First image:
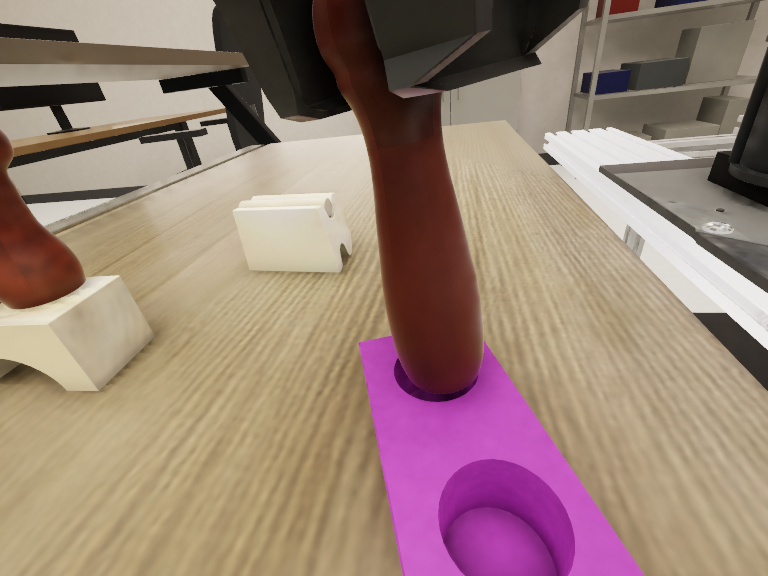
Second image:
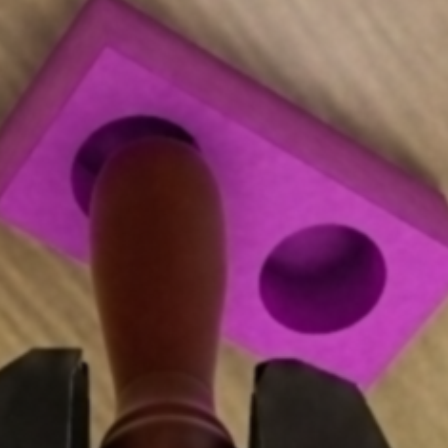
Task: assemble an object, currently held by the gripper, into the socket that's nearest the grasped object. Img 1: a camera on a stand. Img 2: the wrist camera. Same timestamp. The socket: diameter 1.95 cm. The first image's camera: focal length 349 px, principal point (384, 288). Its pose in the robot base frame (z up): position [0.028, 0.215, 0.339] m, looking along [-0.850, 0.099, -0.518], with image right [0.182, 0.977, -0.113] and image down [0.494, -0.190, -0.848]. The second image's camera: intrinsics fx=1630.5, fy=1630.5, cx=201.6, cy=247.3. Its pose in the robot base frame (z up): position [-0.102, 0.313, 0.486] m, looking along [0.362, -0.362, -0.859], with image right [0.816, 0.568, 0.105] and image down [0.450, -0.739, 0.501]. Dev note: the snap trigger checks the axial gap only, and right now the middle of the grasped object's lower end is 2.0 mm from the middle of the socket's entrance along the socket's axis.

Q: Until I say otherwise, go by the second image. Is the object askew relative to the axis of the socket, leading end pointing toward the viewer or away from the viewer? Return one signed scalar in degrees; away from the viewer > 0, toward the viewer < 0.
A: -4
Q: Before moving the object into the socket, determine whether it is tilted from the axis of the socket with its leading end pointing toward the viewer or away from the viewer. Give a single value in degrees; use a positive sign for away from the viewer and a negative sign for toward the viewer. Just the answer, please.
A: -4
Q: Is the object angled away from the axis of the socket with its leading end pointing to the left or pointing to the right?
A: right
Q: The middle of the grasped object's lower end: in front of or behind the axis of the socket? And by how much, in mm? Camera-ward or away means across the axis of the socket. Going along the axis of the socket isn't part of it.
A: 0.4 mm behind
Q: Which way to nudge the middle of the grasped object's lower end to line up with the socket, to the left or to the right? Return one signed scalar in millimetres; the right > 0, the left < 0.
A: -2.2
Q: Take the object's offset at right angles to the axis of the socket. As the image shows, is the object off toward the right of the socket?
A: Yes
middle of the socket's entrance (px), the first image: (435, 368)
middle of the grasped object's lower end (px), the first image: (443, 366)
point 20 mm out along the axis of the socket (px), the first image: (431, 296)
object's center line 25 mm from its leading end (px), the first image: (426, 271)
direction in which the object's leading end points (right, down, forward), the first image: [0.21, 0.83, 0.52]
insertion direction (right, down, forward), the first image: [0.11, 0.85, 0.52]
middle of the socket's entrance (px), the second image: (139, 177)
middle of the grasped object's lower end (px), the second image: (156, 183)
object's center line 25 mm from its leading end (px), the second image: (160, 288)
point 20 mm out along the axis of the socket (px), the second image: (149, 247)
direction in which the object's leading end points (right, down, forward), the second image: [-0.05, -0.57, 0.82]
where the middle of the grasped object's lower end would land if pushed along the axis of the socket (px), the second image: (154, 176)
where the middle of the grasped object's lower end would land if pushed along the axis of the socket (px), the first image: (443, 372)
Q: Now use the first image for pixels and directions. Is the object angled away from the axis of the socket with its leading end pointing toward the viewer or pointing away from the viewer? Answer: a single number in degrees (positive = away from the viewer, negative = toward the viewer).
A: 2
